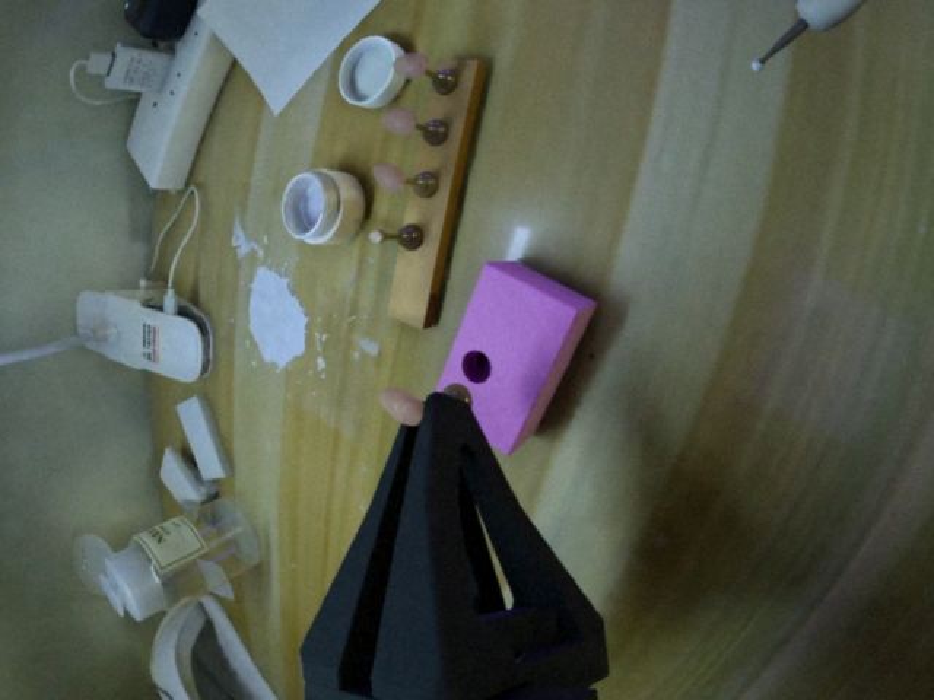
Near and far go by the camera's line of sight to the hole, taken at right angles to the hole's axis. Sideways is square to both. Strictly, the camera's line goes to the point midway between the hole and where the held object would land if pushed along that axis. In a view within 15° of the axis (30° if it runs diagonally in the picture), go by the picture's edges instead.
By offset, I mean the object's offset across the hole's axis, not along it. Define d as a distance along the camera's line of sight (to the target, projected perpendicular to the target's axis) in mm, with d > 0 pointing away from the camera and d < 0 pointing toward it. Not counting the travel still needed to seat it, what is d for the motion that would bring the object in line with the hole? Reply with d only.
4.8
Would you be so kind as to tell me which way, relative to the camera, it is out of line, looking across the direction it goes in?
Toward the camera
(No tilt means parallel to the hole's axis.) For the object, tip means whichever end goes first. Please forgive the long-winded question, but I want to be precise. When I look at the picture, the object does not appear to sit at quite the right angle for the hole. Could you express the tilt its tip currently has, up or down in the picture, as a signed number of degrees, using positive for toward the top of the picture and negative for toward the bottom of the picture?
-13°
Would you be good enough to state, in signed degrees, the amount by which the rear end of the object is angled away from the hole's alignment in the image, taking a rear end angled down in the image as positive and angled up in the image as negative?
-13°
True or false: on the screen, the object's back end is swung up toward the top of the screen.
True
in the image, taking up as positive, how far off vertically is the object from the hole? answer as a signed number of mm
-7.7 mm
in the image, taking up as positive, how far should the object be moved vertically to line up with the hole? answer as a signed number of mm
+7.7 mm
